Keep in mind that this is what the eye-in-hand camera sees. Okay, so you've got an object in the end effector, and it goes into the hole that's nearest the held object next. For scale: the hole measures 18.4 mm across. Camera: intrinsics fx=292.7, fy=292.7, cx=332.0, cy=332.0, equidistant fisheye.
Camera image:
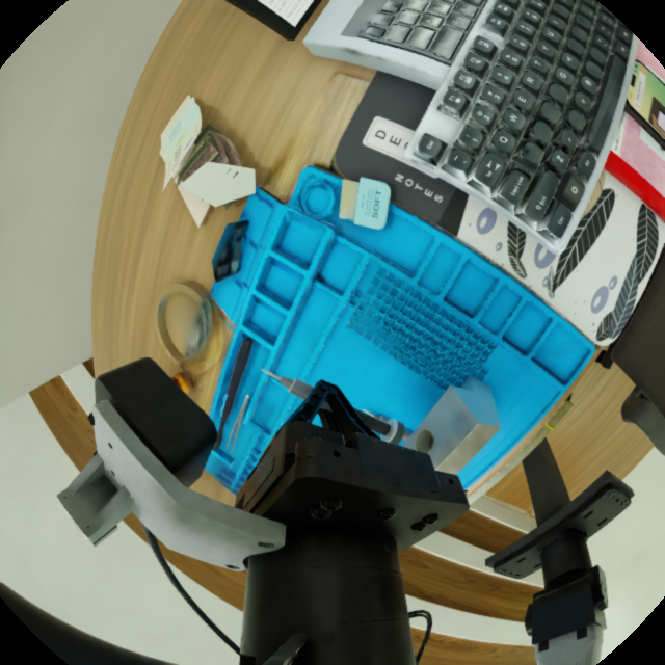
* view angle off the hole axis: 46 deg
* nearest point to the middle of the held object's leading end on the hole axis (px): [393, 438]
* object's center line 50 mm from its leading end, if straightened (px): [331, 424]
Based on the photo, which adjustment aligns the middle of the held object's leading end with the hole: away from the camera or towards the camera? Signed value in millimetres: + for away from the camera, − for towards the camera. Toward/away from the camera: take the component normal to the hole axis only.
4.1
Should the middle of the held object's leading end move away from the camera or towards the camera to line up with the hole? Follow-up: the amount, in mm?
away, 4.1 mm
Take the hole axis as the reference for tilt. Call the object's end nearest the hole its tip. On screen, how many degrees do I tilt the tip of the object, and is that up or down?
14°, up
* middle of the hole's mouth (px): [424, 441]
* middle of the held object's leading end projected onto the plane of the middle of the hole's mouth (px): [428, 438]
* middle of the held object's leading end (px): [397, 434]
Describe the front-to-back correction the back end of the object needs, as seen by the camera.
Leaning toward the camera
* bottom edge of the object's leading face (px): [393, 446]
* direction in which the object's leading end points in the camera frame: [0.87, 0.47, 0.14]
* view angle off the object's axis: 62 deg
